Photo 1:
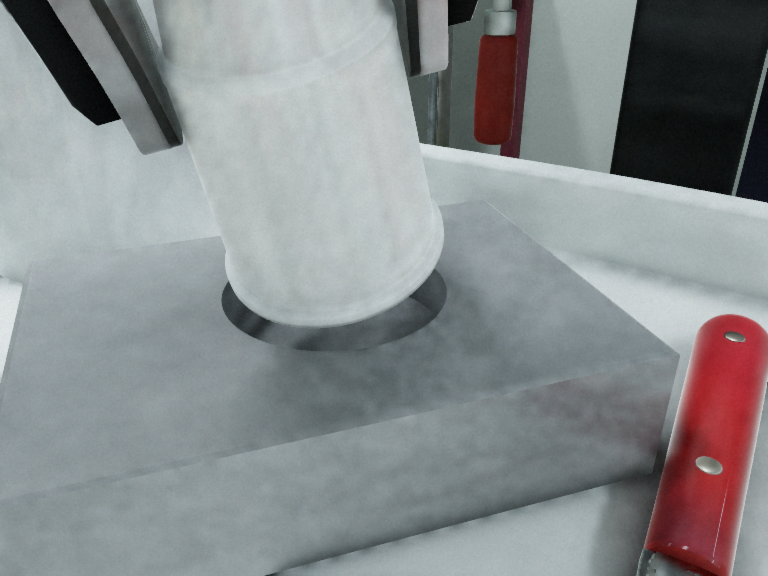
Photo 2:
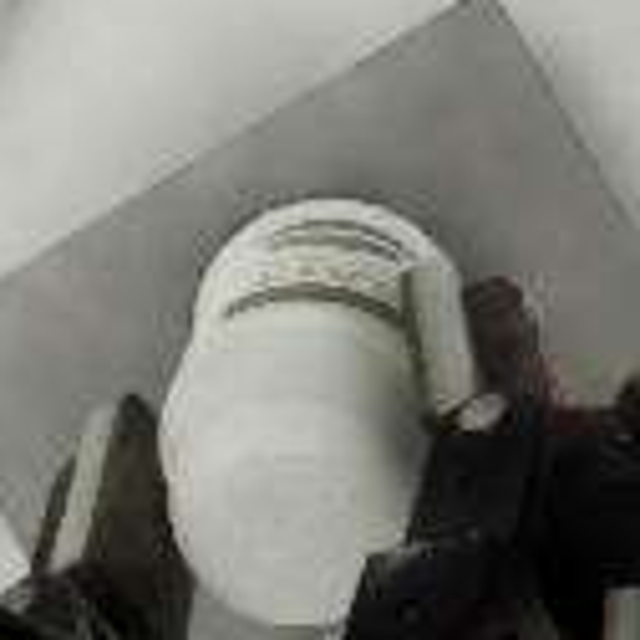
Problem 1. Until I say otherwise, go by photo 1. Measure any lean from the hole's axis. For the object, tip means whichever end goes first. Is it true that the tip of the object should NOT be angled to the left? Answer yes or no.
no

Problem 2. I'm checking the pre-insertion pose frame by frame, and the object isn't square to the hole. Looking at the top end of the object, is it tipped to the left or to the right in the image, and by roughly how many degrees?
To the left, about 10°

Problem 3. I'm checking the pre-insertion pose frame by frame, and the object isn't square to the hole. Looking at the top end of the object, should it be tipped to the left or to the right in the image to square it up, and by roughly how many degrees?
To the right, about 10°

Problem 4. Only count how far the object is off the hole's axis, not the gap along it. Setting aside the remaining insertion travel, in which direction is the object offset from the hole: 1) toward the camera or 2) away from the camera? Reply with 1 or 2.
1

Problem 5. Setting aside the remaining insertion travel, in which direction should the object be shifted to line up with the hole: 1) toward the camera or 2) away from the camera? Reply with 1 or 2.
2

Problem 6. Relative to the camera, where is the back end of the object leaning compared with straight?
Toward the camera
